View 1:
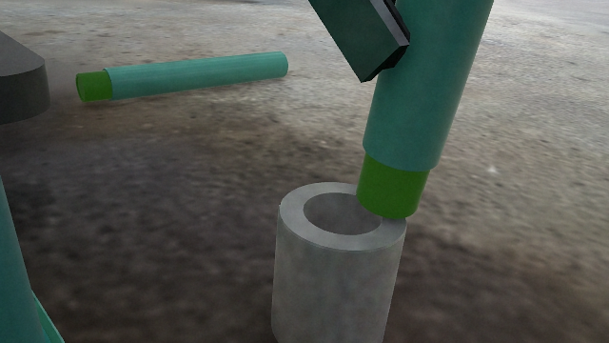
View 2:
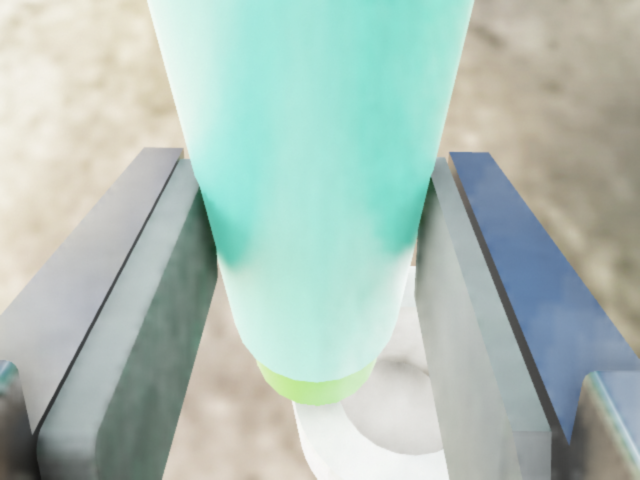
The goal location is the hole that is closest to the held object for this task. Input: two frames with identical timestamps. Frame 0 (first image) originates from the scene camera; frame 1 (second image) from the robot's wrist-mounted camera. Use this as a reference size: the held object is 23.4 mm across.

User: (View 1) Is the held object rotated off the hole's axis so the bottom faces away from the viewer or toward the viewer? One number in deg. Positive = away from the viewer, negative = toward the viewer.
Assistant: 3
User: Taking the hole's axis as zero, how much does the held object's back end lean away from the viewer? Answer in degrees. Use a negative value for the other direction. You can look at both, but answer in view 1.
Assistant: -3
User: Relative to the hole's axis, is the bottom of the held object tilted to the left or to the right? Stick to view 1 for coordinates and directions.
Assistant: Left
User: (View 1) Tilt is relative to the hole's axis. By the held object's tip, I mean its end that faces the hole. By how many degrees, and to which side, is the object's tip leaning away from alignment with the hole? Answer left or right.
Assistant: 5 degrees, left
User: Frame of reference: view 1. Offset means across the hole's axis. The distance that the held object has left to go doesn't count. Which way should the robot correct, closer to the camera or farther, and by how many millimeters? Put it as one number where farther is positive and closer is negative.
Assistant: -9.9 mm
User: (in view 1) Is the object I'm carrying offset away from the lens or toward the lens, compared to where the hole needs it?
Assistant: It's offset away from the lens.
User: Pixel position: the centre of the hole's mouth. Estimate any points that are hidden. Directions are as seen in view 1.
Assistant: (342, 212)
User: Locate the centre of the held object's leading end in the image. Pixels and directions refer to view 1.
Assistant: (386, 200)
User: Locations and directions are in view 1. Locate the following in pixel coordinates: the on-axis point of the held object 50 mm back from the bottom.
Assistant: (430, 46)
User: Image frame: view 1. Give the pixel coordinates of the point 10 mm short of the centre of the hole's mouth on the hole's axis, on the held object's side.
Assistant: (346, 183)
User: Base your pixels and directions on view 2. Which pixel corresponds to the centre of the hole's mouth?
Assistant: (410, 378)
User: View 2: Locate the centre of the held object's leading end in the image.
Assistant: (316, 347)
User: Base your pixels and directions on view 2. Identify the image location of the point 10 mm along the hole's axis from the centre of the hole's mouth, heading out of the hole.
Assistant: (418, 364)
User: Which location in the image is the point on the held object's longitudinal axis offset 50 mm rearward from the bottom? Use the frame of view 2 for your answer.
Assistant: (313, 181)
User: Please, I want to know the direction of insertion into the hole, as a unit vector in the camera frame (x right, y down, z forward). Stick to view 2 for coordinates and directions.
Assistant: [0.00, 0.38, 0.92]
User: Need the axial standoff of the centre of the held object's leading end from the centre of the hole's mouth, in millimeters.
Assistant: 1.0 mm
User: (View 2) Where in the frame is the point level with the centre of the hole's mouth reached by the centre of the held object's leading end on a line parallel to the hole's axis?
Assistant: (316, 348)
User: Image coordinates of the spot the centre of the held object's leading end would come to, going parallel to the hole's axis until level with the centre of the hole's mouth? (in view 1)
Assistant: (385, 203)
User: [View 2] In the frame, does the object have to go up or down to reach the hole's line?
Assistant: It has to go down in the frame.
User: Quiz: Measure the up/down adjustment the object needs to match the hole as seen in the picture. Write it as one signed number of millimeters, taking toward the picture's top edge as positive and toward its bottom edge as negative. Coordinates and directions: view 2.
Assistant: -4.9 mm
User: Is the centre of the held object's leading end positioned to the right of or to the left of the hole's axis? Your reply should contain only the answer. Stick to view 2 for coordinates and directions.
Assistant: Left
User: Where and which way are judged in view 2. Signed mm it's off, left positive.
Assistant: 15.3 mm
